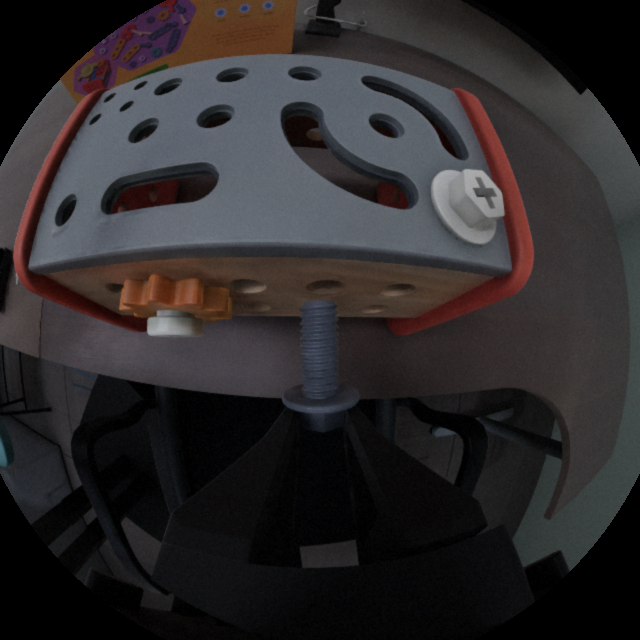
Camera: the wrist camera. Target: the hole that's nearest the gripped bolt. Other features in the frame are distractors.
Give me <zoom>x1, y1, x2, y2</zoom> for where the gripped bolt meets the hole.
<zoom>210, 260, 420, 470</zoom>
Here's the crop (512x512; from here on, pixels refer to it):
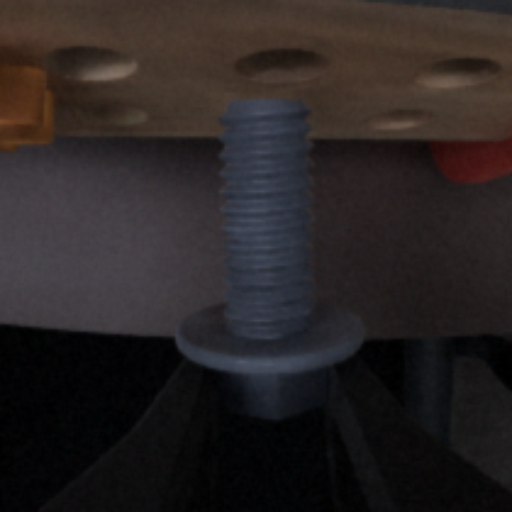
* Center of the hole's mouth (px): (282, 66)
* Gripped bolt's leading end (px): (267, 100)
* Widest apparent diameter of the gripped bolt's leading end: 86 px
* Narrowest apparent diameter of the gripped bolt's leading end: 4 px
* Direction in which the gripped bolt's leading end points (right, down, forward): [-0.02, -1.00, -0.03]
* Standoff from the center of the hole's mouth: 8 mm
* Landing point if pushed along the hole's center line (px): (266, 54)

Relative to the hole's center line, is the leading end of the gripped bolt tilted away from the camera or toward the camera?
Toward

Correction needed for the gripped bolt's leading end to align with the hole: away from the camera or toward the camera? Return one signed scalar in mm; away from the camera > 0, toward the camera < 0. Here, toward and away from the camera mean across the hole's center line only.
6

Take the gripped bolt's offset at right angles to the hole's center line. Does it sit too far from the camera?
No.

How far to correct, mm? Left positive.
-3 mm

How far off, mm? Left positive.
3 mm
